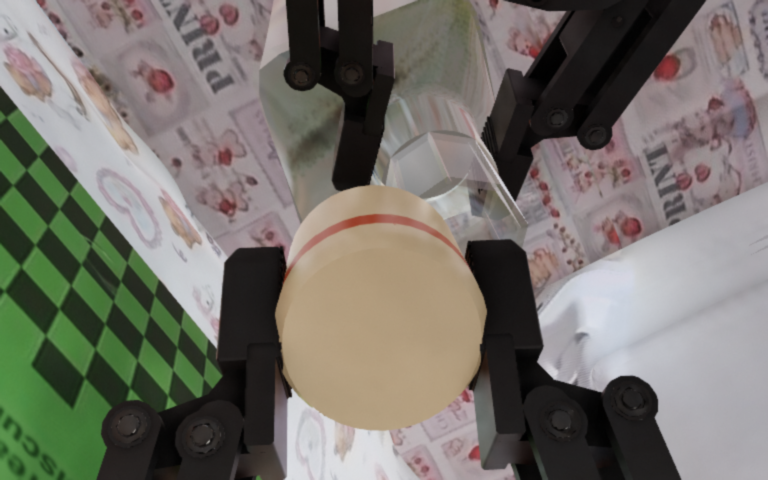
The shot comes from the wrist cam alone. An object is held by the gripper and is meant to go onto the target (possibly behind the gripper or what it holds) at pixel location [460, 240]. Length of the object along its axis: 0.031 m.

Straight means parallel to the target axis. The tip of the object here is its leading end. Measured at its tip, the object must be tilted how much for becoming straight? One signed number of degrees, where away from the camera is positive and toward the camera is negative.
-6°

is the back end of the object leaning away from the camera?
no

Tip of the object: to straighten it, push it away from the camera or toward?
Toward

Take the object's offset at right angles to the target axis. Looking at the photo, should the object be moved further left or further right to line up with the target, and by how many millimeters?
Further right, 16.1 mm

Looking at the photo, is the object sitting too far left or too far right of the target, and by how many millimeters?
Too far left, 16.1 mm
